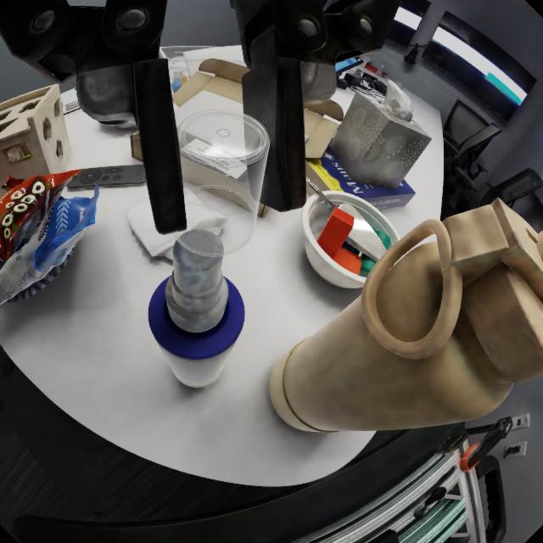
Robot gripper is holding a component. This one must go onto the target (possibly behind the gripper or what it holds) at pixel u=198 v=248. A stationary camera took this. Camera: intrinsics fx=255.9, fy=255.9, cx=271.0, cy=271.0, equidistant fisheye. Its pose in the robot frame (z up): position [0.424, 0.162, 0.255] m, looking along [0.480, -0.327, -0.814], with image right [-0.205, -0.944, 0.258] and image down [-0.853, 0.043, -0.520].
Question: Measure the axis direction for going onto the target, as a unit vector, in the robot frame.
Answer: [0.00, 0.00, -1.00]
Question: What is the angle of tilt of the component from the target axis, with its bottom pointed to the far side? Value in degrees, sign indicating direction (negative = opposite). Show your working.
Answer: If it were straight, the component would be seen about 43° from end-on
It's seen about 35° from end-on
Its top leans 43 - 35 = 8° to the near side, so its bottom points to the far side
=> +8
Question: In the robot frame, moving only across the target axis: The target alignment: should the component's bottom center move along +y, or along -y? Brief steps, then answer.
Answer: Move right ≈ -4.0 mm, along [-0.12, -0.99, 0.00]
Move to the far side ≈ -4.6 mm, along [0.99, -0.12, 0.00]
y: -4.0 × -0.99 + -4.6 × -0.12 = 4.5 mm
=> +y
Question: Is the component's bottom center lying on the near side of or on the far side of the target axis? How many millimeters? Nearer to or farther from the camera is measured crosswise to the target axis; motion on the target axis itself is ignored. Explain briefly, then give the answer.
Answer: Bottom at x=213, y=218, target at x=198, y=248
Gap along the axis ≈ 10.0 mm
Pushed straight on, it lands at x=210, y=238
Its miss has a component of 10.8 px to the far side
Scale that way ≈ 2.34 px/mm
Offset = 10.8 / 2.34 = 4.6 mm
=> far side, 4.6 mm
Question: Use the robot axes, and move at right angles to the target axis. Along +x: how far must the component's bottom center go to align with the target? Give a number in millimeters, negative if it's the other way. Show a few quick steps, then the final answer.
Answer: Move right ≈ -4.0 mm, along [-0.12, -0.99, 0.00]
Move to the far side ≈ -4.6 mm, along [0.99, -0.12, 0.00]
x: -4.0 × -0.12 + -4.6 × 0.99 = -4.1 mm
=> -4.1
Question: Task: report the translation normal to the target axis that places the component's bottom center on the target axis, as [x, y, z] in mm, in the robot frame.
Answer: [-4.1, 4.5, 0.0]
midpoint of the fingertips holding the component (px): x=225, y=212
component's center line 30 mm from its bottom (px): x=222, y=142
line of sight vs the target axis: 37°
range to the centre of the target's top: 8.6 cm
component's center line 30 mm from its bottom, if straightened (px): x=226, y=133
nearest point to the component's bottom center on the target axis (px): x=199, y=228
